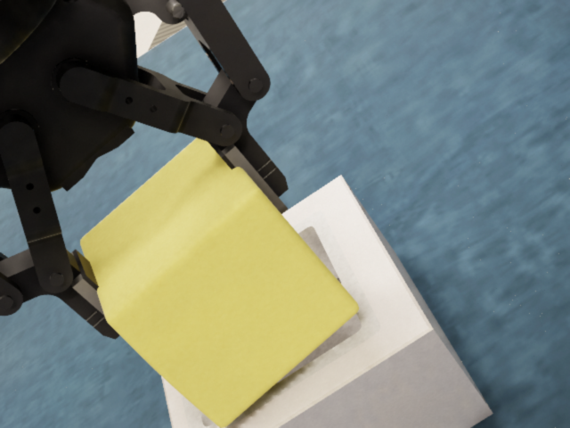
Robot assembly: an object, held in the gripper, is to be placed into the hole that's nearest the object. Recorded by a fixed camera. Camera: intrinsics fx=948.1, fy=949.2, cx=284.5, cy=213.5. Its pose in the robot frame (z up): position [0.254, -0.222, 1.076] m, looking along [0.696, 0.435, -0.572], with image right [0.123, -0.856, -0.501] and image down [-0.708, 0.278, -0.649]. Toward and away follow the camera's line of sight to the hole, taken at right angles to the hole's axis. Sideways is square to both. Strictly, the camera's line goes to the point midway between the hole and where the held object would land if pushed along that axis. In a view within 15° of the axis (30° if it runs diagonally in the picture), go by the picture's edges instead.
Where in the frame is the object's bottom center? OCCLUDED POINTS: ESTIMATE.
(264, 328)
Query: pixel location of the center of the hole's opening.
(261, 320)
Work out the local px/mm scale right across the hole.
2.4
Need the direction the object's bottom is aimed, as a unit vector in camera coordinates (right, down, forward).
[0.57, 0.65, 0.50]
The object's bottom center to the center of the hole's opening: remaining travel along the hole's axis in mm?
4.9 mm
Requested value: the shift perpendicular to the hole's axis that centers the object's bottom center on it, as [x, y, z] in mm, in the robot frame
[9.9, 6.0, 0.0]
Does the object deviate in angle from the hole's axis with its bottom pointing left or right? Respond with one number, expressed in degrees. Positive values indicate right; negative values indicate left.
2.4
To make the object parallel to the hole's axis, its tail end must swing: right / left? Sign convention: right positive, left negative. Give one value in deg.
2.4
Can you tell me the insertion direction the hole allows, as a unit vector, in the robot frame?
[0.00, 0.00, -1.00]
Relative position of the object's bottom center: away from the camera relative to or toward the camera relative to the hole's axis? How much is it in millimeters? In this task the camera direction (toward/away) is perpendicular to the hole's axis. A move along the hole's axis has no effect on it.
toward, 11.4 mm
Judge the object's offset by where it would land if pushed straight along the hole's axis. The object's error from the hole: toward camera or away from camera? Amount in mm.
Toward camera, 11.4 mm.
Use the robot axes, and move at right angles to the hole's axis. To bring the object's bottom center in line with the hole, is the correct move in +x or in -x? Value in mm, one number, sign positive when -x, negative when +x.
-9.9
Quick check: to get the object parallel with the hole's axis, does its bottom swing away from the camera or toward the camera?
away
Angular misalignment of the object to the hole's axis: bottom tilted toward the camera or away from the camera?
toward
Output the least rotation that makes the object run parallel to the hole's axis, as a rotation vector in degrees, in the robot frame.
[5, -3, 0]
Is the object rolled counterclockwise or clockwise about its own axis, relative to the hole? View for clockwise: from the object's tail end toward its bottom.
counterclockwise
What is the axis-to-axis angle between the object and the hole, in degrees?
5.8°
